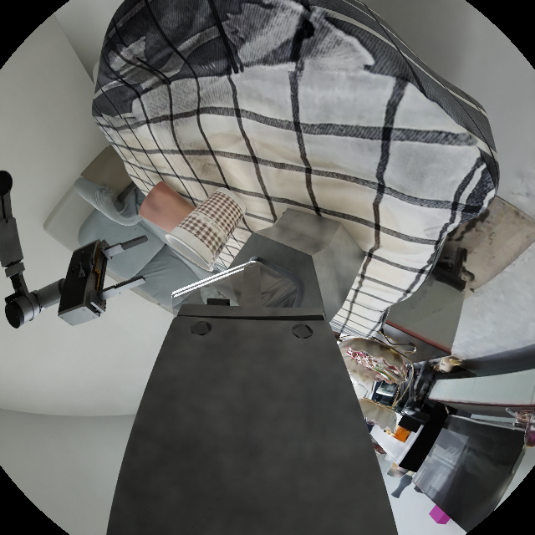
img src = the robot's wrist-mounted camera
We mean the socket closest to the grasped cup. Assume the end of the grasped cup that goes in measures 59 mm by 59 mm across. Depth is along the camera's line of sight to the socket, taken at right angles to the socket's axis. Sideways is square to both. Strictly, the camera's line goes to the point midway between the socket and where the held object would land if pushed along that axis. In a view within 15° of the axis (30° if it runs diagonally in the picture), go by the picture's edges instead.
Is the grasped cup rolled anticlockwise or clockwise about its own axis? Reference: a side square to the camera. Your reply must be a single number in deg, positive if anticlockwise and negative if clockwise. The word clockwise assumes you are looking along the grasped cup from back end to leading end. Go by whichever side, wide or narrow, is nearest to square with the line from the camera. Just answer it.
+35

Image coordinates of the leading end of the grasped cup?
[269, 294]

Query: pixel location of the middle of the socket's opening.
[271, 294]

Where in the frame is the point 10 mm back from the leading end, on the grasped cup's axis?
[262, 299]

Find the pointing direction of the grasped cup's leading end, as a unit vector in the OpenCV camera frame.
[0.62, -0.31, 0.72]

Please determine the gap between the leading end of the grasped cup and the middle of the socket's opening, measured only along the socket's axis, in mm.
2.3

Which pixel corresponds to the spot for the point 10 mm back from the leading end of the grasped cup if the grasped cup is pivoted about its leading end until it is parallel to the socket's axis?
[262, 299]

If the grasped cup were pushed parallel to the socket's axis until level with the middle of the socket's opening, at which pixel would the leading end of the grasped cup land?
[270, 293]

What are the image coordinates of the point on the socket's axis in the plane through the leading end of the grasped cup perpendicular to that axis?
[269, 295]

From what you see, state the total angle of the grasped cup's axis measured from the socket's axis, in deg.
1
